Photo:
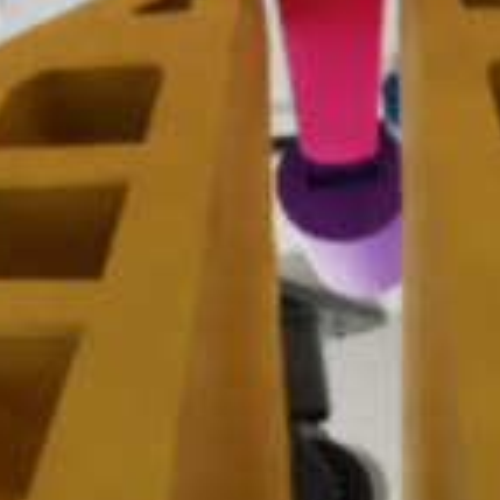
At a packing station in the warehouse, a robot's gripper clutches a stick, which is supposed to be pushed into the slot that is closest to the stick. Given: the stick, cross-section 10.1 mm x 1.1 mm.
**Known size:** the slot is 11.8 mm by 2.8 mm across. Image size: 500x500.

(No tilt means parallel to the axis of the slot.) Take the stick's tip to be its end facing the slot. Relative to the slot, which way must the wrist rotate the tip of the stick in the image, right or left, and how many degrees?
Right, 5 degrees
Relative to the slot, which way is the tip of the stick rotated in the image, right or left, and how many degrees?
Left, 5 degrees
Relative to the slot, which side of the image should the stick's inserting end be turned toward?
Right
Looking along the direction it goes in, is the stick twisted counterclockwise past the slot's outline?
No.
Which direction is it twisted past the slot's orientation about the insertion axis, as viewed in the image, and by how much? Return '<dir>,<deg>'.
clockwise,6
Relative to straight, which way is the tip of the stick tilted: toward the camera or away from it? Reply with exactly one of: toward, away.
away
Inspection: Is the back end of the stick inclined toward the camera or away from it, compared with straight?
The back end is inclined 2° toward the camera.
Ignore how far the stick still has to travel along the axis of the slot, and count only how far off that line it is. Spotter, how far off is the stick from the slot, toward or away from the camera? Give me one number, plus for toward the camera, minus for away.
+2 mm
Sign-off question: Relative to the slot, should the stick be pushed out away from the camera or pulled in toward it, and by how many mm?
Out away from the camera, 2 mm
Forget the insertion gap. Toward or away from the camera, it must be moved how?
Away from the camera
